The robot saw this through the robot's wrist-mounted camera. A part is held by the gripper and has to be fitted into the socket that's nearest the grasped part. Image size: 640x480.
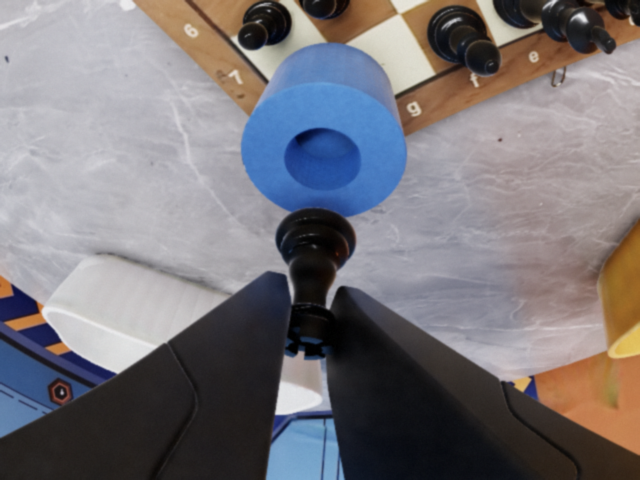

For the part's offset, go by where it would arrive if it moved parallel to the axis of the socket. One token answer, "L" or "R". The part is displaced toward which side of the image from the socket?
R

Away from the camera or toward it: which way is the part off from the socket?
away

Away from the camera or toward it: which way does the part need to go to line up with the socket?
toward

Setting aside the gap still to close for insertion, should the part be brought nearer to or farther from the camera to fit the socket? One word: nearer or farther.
nearer

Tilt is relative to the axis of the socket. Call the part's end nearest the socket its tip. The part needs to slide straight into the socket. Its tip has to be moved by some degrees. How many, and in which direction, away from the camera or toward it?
3 degrees, toward the camera.

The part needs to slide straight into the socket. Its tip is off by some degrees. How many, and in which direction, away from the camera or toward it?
3 degrees, away from the camera.
